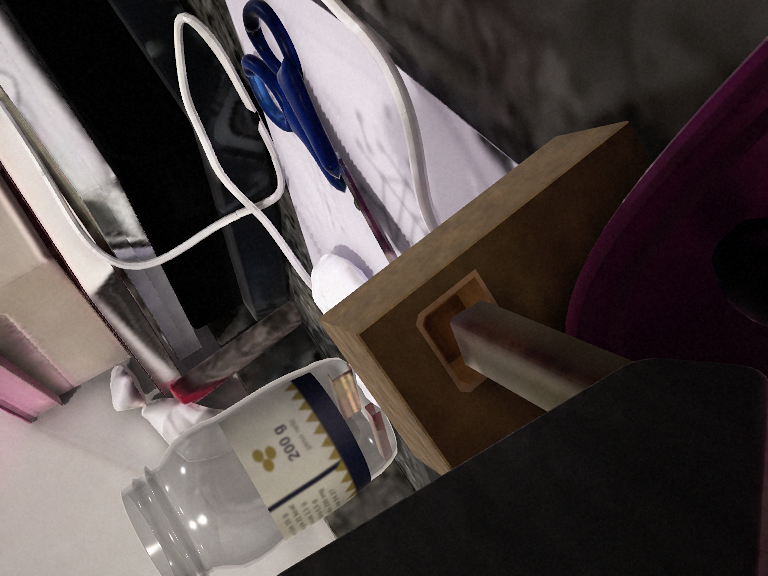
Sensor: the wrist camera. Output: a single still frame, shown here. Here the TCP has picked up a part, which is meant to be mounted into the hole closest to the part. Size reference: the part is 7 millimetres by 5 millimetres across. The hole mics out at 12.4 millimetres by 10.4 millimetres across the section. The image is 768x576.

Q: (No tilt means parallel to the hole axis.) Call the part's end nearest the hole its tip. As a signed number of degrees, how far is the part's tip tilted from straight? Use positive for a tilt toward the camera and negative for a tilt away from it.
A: +6°
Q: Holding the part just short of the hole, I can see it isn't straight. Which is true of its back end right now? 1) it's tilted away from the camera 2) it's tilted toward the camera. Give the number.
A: 1
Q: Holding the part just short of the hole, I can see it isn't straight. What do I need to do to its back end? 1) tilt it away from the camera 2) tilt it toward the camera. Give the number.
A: 2
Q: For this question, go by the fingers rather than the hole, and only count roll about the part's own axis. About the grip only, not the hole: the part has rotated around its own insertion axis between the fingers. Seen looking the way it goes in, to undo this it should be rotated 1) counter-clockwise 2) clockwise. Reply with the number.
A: 1
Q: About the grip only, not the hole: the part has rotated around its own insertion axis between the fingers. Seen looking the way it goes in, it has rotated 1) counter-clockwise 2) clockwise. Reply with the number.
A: 2
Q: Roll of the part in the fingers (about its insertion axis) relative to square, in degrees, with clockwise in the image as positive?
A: 8°
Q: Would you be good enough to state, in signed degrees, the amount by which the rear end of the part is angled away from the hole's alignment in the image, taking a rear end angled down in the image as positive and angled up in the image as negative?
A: +6°
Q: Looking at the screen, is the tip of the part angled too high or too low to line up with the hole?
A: Too high
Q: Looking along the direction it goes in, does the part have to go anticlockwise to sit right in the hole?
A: Yes
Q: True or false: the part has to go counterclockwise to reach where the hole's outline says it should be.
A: True.
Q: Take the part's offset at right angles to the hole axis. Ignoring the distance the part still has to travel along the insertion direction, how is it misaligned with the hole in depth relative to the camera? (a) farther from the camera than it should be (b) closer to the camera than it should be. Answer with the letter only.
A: b
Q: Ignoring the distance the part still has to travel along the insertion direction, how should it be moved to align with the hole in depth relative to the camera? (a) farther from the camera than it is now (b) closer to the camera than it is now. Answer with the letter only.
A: a
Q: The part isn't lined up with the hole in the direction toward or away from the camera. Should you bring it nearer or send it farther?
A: Farther
